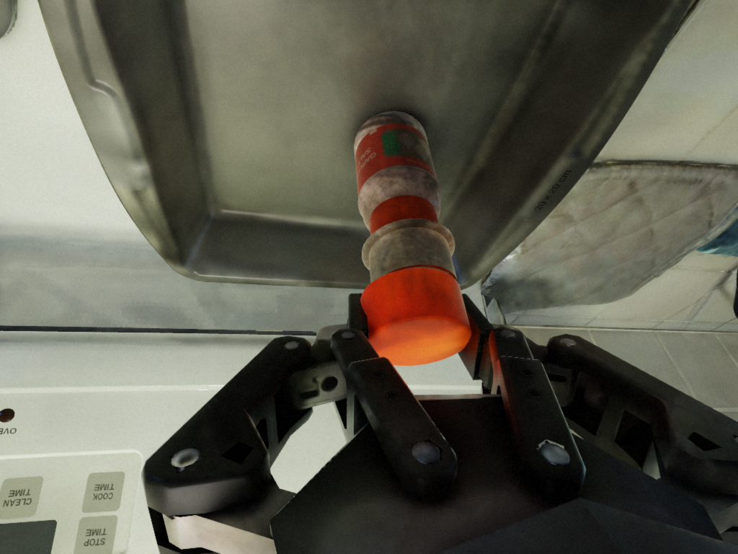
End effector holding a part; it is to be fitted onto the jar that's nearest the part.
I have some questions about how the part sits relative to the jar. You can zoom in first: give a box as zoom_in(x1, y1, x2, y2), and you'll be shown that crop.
zoom_in(310, 210, 480, 380)
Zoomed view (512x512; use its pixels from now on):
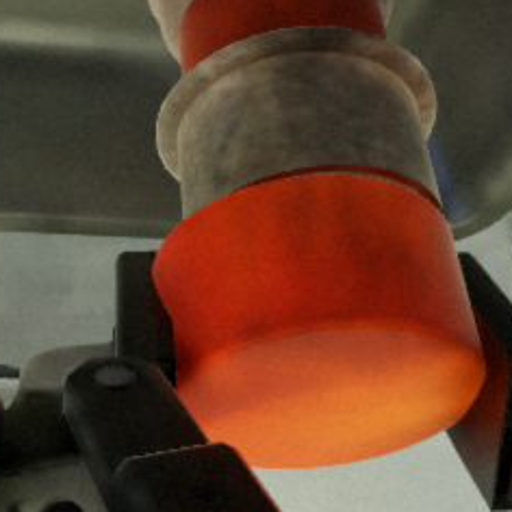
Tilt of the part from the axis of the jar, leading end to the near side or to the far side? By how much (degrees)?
0°
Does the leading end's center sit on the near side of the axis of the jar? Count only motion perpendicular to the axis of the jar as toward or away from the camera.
yes
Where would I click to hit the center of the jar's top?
x=315, y=244
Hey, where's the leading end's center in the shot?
x=301, y=265
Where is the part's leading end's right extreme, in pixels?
x=452, y=240
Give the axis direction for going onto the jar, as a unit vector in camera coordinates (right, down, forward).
[-0.08, -0.81, 0.59]
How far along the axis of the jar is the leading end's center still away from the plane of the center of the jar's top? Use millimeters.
4.6 mm
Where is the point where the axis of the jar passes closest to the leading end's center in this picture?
x=320, y=270
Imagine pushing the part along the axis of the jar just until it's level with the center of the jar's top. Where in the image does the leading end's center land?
x=296, y=238
